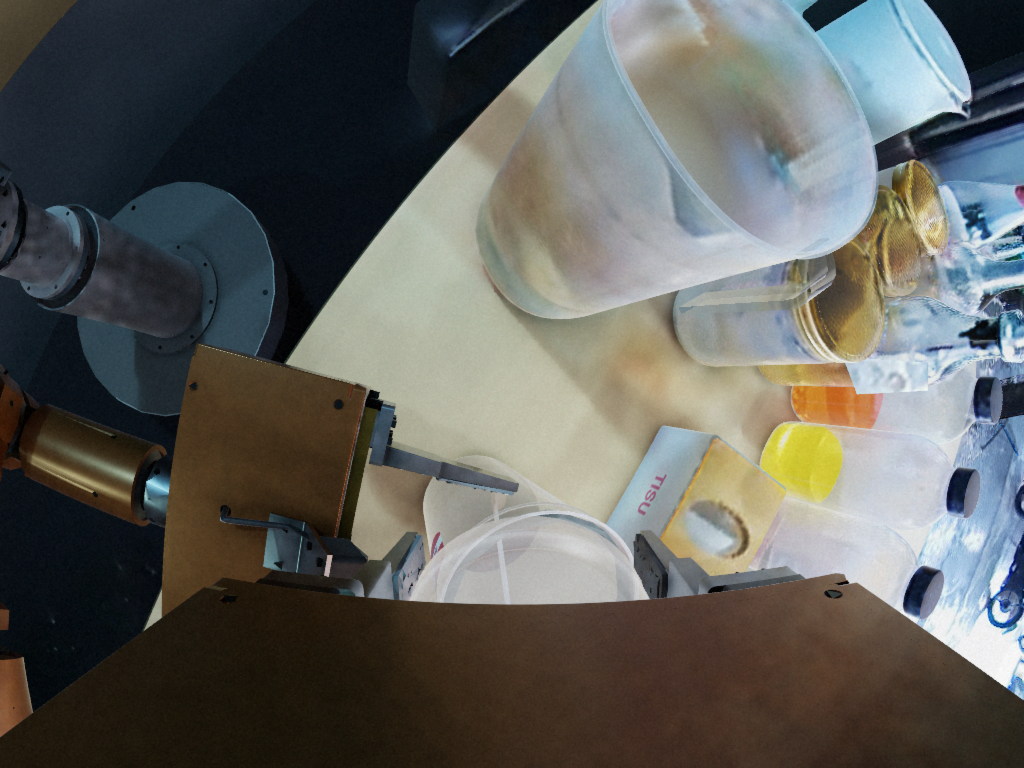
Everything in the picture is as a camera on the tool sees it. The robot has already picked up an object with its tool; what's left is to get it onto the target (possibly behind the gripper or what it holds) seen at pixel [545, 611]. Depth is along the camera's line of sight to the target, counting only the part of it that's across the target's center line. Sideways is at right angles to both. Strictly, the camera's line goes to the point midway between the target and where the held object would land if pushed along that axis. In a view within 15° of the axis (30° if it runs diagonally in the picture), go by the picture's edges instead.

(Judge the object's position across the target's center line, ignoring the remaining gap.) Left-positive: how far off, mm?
9.6 mm

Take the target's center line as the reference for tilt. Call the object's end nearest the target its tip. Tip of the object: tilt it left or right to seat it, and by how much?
Left by 13°

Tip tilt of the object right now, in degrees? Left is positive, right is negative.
-13°

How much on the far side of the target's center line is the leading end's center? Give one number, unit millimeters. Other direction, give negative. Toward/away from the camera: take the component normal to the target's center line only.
-8.8
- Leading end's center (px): (529, 627)
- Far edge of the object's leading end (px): (578, 705)
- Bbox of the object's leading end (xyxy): [410, 515, 646, 715]
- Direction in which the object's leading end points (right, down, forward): [0.01, -0.02, 1.00]
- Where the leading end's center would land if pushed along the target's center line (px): (518, 608)
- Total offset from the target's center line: 13.0 mm
